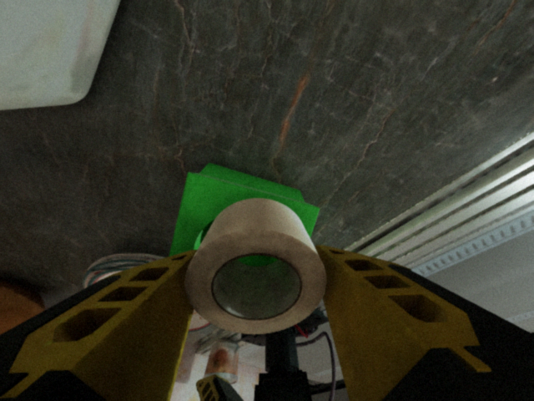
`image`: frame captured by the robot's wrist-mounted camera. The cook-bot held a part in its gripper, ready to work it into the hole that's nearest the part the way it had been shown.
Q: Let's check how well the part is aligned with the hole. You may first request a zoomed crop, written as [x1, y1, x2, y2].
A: [140, 110, 350, 320]
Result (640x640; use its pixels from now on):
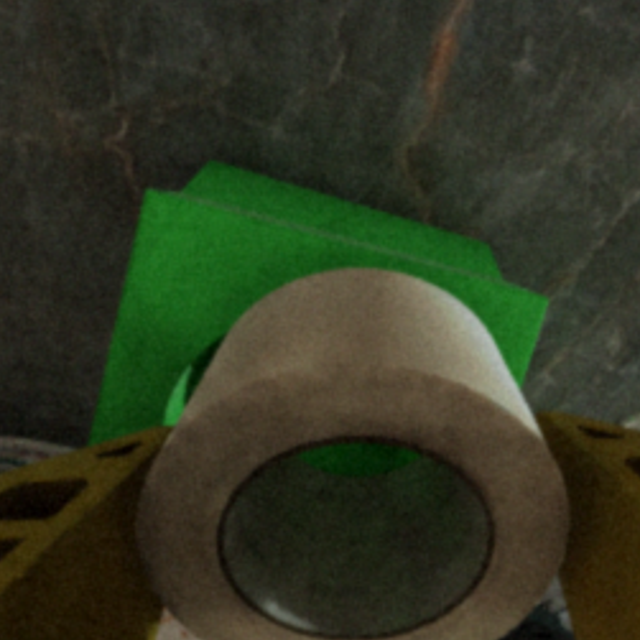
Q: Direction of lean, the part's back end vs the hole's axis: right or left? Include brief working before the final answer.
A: Leading end at (360, 405)
30 mm back along its center line: (358, 514)
If it were straight, that would be at (380, 480)
The difference has a component of 26.1 px left
At about 6.06 px/mm, that's 26.1 / 6.06 = 4.3 mm
Its back end leans asin(4.3 / 30) = 8° that way, so its leading end points right
Final answer: Left
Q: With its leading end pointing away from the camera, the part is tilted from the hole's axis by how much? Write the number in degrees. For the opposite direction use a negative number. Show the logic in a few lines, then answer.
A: If it were straight, the part would be seen about 25° from end-on
It's seen about 36° from end-on
Its back end leans 36 - 25 = 11° away from the camera, so its leading end points towards the camera
Final answer: -11
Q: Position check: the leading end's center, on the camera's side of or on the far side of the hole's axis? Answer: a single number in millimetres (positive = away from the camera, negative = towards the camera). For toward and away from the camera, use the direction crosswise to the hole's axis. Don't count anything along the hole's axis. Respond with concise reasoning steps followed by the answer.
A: Leading end at (360, 405), hole at (304, 441)
Gap along the axis ≈ 11.9 mm
Pushed straight in, it lands at (354, 385)
Its miss has a component of 47.0 px towards the camera
Scale that way ≈ 3.77 px/mm
Offset = 47.0 / 3.77 = 12.5 mm
Final answer: -12.5
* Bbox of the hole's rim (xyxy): [161, 309, 435, 562]
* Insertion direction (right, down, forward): [-0.17, -0.15, 0.97]
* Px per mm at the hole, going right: 4.1
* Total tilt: 14°
